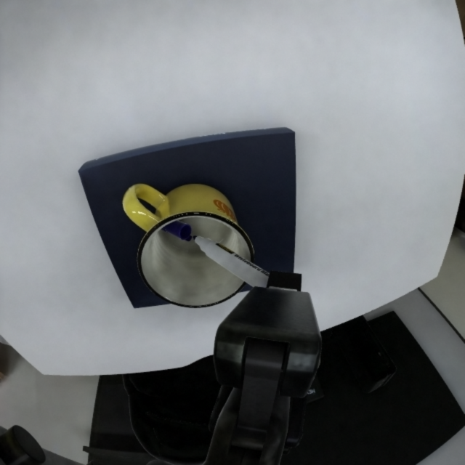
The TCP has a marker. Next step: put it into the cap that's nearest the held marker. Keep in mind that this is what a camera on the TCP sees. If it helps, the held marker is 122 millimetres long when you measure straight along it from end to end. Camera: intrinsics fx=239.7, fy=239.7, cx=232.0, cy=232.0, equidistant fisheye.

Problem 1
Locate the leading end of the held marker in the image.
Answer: [193, 236]
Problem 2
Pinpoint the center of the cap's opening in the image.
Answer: [185, 232]
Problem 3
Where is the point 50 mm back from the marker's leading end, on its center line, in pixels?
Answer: [228, 259]
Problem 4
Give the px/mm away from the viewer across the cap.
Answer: 0.7
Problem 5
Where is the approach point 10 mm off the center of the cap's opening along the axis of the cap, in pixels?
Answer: [192, 235]
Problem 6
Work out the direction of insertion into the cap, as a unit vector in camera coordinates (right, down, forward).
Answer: [-0.78, -0.29, 0.56]
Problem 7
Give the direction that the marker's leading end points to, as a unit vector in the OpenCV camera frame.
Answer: [-0.67, -0.36, 0.65]
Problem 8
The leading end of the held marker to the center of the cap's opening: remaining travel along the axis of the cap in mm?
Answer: 7 mm
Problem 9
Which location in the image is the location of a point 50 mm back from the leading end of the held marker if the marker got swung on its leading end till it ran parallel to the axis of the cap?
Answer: [234, 254]
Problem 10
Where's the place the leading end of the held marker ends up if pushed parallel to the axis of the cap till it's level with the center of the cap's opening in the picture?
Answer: [188, 234]
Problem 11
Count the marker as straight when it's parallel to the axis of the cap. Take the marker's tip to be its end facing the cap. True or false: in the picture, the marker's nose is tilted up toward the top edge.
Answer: True
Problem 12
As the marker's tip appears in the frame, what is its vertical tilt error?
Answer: Tip tilted up
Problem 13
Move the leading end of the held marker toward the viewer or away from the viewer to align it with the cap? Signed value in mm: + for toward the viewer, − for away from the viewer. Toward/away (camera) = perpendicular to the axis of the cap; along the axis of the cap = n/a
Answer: 5
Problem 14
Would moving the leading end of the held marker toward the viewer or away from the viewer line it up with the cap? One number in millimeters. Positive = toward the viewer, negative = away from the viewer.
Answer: 5
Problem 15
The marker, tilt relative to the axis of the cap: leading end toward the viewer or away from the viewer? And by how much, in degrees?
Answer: away, 6°
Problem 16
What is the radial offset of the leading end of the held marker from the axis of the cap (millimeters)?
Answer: 5 mm
